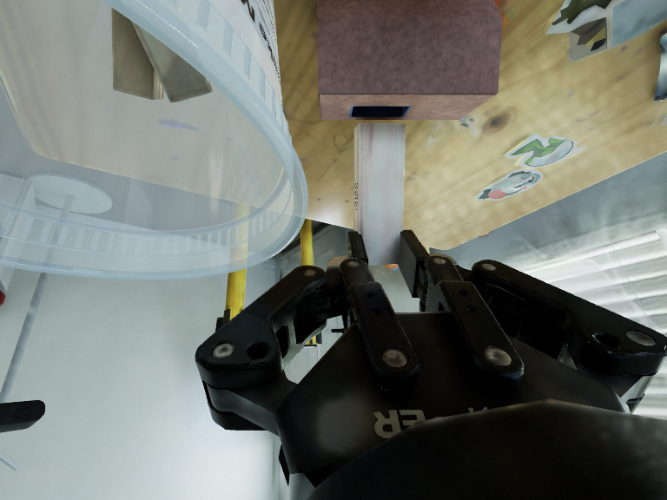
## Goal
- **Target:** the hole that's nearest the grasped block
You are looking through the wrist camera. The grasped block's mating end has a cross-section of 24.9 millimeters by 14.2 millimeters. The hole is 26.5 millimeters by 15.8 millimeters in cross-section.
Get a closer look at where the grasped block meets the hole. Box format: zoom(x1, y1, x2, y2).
zoom(260, 100, 470, 310)
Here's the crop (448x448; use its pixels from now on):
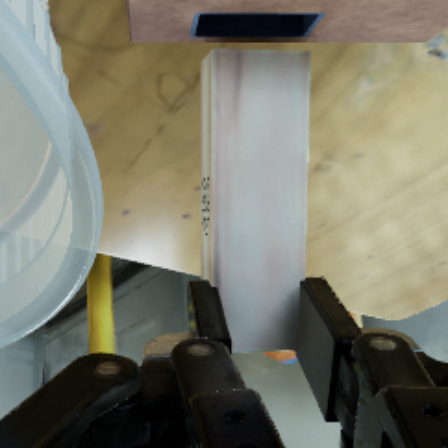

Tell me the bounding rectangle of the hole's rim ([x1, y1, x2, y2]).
[194, 13, 320, 36]

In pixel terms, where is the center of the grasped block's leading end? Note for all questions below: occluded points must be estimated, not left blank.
(254, 55)

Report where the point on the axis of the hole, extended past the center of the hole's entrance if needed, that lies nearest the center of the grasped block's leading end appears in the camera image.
(253, 41)

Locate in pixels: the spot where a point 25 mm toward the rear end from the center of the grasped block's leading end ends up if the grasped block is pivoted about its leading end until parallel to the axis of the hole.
(252, 157)

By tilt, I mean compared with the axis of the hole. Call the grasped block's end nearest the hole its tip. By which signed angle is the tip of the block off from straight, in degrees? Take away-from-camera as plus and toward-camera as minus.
-2.6°

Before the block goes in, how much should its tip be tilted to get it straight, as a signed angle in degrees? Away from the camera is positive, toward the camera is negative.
+2.6°

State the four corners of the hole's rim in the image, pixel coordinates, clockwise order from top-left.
(199, 13), (320, 13), (302, 36), (194, 36)

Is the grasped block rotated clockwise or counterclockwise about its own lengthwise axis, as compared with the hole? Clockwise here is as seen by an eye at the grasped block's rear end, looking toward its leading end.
Clockwise

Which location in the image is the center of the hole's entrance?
(254, 25)

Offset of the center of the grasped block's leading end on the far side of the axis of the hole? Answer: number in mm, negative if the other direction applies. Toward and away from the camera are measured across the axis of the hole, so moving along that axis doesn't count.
12

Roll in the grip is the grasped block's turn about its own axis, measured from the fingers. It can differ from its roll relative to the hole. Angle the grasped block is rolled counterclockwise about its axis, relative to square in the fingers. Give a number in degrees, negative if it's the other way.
-6.8

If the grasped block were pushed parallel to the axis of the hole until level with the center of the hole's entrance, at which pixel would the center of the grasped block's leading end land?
(254, 41)

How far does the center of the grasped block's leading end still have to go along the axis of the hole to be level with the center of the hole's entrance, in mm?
3 mm

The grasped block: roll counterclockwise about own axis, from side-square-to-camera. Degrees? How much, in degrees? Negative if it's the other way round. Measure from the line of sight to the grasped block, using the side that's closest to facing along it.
-16.2
